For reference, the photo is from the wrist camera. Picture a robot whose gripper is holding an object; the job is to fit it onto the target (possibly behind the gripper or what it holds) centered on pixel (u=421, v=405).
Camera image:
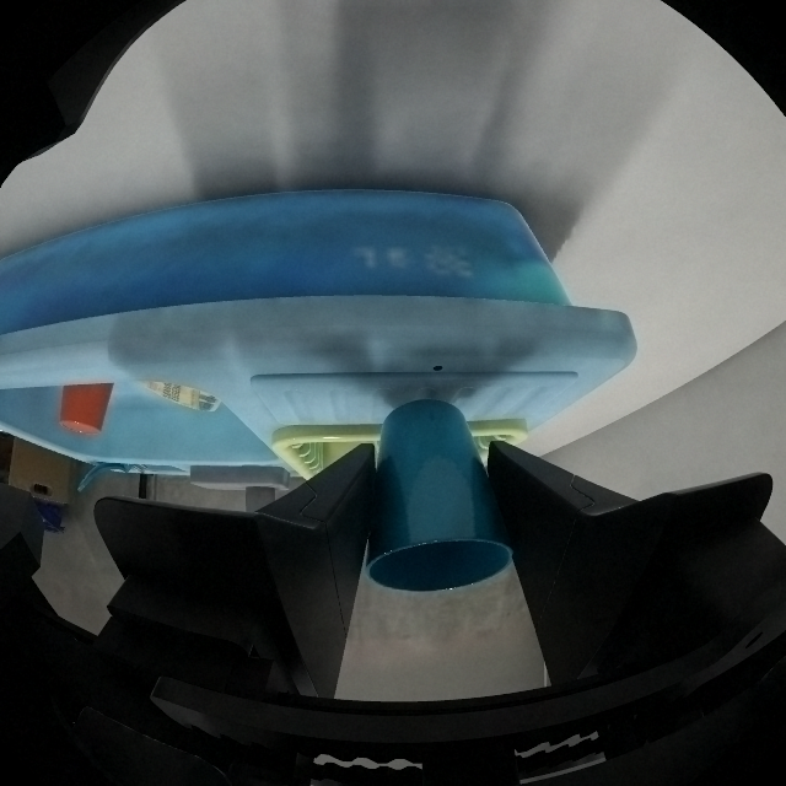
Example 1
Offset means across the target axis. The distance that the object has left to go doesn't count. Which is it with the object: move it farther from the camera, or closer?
Move it farther from the camera, 9.0 mm.
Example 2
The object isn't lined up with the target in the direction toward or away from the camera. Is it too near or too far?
Too near
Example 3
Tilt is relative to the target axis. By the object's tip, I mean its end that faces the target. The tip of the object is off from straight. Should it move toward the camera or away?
toward
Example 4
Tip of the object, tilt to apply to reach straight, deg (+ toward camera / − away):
28°
